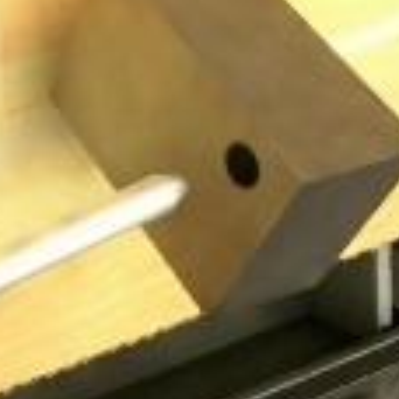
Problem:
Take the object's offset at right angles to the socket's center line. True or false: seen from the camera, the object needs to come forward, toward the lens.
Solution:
True

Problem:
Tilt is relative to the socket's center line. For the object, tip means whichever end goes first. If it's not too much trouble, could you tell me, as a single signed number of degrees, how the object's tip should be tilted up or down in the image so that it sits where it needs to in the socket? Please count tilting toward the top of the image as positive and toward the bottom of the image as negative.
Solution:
-8°

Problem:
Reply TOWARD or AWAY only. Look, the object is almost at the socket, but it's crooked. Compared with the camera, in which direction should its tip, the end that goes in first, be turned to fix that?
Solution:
AWAY
